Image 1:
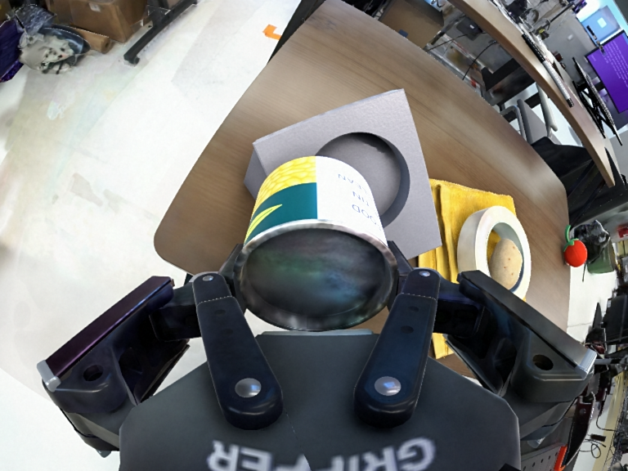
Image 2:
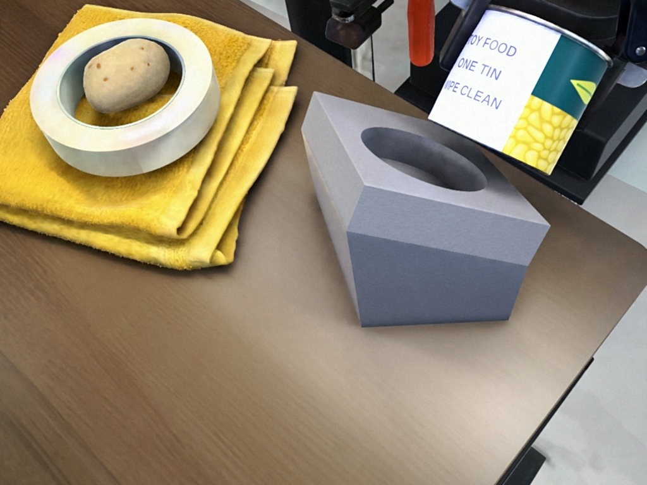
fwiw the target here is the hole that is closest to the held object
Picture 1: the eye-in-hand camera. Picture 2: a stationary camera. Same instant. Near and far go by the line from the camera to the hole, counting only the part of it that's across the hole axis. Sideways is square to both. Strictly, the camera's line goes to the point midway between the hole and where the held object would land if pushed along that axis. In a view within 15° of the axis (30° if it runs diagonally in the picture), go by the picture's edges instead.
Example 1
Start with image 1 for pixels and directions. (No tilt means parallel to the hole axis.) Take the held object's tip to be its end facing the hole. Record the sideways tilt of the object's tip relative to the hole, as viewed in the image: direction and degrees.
Right, 11°
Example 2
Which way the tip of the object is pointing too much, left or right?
It points too much to the right.
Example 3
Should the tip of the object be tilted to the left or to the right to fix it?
The tip should be tilted to the left.
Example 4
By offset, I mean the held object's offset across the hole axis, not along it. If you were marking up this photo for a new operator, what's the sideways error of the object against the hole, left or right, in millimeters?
Left, 28.1 mm
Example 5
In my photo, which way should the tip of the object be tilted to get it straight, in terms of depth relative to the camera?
Away from the camera
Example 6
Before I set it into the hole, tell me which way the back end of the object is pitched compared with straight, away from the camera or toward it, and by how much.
Away from the camera by 11°
